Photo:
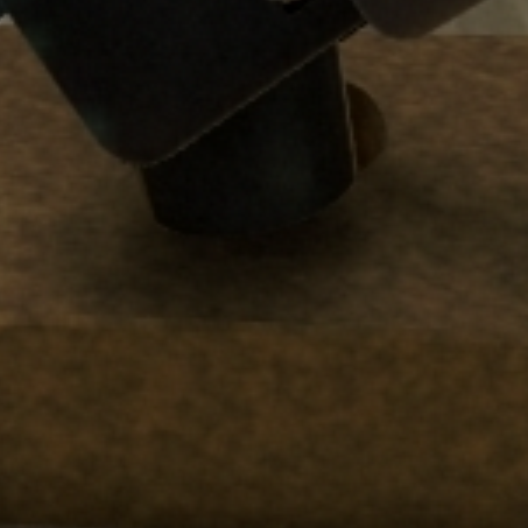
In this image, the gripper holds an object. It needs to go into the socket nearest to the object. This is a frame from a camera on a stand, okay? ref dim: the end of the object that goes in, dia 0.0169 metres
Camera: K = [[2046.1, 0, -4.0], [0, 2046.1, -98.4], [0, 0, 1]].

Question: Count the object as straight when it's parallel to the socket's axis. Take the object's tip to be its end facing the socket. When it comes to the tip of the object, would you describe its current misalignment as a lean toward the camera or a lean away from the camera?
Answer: Toward
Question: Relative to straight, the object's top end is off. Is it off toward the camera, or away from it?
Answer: away
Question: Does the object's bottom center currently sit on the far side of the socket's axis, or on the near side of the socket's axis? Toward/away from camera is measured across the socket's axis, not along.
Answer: Near side
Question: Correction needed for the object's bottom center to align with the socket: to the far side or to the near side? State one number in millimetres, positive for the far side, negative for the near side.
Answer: +15.4
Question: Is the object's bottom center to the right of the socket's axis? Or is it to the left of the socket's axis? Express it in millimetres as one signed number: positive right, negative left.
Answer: +0.7
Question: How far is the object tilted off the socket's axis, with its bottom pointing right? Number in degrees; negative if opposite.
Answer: +12
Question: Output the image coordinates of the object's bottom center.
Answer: (252, 190)
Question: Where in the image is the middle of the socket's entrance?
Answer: (243, 123)
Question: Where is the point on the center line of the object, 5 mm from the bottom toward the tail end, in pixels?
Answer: (238, 127)
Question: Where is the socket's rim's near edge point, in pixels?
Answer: (242, 199)
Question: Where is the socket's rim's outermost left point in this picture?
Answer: (100, 119)
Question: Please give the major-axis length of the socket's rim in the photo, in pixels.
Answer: 285
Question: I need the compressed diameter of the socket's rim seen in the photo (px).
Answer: 140
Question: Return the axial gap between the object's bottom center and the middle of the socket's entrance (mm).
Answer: 3.1
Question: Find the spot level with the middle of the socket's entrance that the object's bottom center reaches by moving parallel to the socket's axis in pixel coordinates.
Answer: (251, 227)
